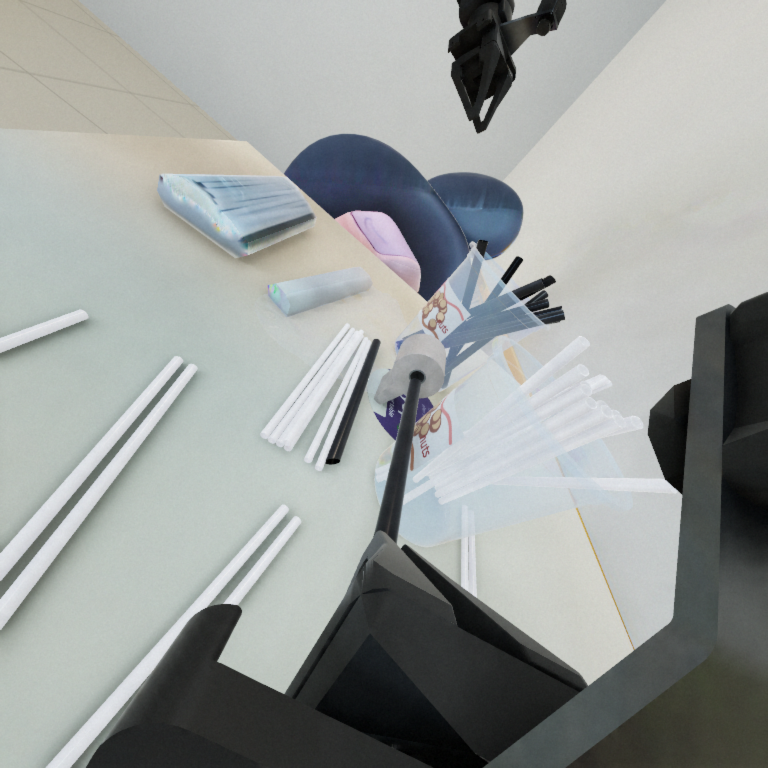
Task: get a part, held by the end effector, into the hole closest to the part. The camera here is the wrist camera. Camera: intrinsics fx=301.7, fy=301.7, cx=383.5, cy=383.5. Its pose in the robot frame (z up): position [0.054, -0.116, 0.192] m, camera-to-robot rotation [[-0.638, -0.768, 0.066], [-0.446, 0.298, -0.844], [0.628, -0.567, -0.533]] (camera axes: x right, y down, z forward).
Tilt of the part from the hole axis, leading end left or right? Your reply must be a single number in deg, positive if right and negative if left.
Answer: -1
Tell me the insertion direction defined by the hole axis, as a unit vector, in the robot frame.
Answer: [0.34, -0.94, 0.00]
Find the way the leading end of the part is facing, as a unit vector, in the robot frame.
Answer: [0.28, -0.95, -0.12]
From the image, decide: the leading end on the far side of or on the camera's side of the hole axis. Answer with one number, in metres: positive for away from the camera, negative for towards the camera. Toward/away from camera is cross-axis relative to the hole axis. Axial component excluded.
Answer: -0.0001
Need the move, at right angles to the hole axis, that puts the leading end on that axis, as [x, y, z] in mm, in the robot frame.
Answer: [-0.6, -0.2, 0.3]
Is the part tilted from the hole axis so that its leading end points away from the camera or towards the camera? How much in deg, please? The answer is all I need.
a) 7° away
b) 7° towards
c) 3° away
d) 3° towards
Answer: a
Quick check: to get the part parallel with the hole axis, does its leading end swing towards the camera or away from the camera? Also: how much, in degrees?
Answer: 7° towards
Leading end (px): (415, 383)
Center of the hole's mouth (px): (417, 377)
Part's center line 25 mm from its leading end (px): (412, 395)
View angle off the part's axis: 26°
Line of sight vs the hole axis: 32°
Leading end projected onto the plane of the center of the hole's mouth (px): (416, 376)
